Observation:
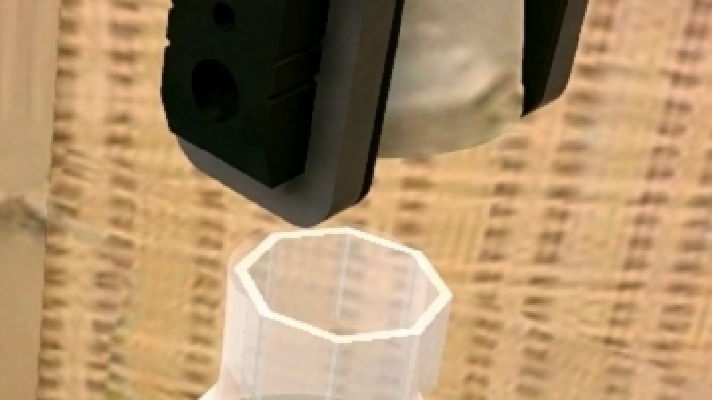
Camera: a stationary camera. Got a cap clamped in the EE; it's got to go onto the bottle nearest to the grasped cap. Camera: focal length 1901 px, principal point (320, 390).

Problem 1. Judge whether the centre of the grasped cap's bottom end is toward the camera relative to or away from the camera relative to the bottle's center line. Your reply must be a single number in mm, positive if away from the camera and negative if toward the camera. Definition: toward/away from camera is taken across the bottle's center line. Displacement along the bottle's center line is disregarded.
-2

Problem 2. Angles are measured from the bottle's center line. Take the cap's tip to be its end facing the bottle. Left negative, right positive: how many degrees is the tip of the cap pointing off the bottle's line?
7°

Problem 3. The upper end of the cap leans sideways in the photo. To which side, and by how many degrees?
Left, 7°

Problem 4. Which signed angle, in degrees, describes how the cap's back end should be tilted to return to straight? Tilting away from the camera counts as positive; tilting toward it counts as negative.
-5°

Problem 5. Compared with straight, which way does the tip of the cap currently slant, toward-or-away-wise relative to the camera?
Toward the camera
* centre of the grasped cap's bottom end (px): (380, 104)
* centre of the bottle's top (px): (343, 281)
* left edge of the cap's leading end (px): (238, 100)
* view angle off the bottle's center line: 58°
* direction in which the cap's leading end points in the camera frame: [0.00, 0.87, 0.49]
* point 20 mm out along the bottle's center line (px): (364, 133)
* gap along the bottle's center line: 25 mm
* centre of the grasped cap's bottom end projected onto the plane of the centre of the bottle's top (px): (352, 292)
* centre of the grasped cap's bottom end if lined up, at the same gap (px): (370, 94)
